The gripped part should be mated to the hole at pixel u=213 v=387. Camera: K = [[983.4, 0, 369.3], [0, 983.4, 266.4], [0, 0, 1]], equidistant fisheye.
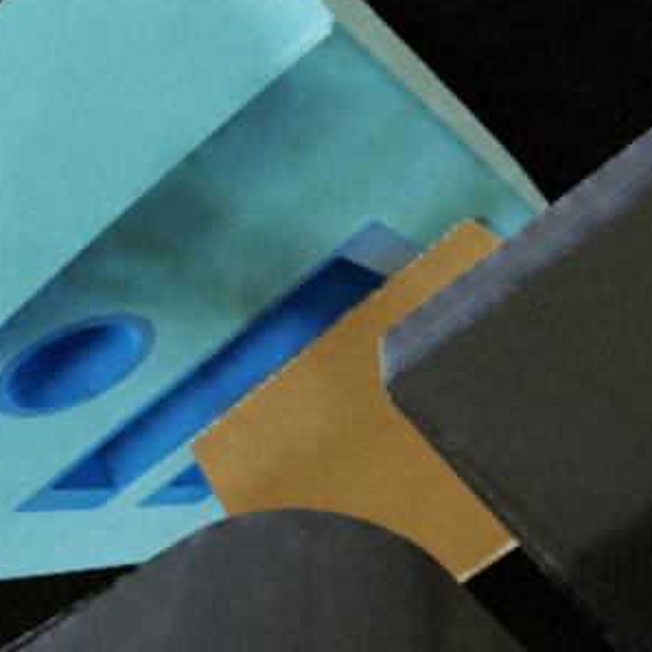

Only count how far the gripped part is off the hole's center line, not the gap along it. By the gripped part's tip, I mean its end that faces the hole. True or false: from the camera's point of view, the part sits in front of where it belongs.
False
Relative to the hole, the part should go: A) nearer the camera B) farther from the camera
A
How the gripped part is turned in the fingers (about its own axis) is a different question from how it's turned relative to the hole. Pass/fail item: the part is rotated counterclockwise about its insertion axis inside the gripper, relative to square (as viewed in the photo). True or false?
True
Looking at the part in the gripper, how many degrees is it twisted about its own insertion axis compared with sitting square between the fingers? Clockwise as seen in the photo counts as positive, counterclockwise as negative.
-2°
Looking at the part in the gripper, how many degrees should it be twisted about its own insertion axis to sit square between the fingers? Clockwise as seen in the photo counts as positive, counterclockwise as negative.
2°
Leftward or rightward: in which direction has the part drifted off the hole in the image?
Rightward
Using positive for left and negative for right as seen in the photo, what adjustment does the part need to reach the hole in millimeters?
+17.1 mm
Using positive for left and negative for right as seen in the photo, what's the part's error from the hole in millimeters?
-17.1 mm
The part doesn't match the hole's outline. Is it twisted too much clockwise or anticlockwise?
anticlockwise
